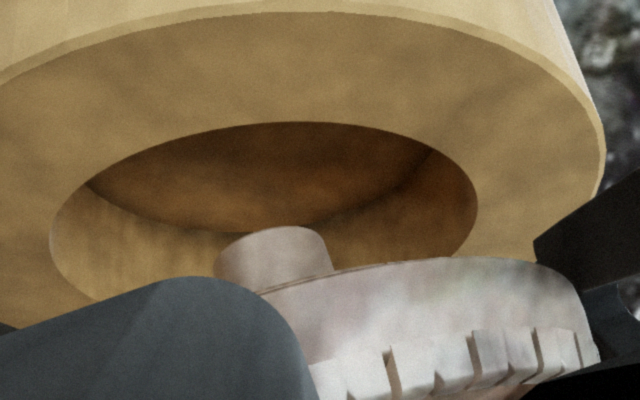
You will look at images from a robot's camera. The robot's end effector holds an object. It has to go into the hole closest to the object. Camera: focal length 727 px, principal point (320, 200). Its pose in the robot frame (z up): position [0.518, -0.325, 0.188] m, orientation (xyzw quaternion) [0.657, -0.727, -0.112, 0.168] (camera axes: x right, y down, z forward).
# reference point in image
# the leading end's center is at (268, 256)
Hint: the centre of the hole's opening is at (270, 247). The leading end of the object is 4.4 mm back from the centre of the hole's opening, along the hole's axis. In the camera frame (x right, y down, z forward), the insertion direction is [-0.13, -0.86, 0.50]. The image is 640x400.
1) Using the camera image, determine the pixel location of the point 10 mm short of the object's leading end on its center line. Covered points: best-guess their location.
(283, 309)
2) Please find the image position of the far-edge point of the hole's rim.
(278, 322)
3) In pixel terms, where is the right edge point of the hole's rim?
(473, 225)
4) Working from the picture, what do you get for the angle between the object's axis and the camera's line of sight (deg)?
62°
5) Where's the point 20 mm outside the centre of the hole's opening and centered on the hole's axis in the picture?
(282, 357)
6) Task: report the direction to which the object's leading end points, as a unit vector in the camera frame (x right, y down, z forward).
[-0.28, -0.81, 0.51]
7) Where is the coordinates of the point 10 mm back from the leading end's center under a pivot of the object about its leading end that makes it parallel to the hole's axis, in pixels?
(273, 312)
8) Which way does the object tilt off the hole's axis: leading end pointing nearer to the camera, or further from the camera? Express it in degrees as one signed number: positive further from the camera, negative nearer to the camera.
2
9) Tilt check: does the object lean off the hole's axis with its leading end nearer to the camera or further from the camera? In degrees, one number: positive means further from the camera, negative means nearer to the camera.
2
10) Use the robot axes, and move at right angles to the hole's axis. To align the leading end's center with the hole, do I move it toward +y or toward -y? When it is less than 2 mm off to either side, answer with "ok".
ok
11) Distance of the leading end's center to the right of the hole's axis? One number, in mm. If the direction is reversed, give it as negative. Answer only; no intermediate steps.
-0.6
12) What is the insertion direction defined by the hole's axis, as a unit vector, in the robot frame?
[0.60, 0.00, -0.80]
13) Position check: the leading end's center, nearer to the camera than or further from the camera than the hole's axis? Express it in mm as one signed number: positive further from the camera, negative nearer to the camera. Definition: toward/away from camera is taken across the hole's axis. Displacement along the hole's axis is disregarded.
-5.6
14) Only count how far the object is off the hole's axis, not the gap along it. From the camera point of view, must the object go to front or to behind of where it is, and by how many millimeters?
To behind, 5.6 mm
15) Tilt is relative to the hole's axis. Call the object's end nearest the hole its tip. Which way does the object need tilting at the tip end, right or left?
Right
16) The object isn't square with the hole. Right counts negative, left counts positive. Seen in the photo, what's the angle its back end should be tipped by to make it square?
9°
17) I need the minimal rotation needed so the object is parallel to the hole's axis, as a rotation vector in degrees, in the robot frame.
[-7, -2, -5]
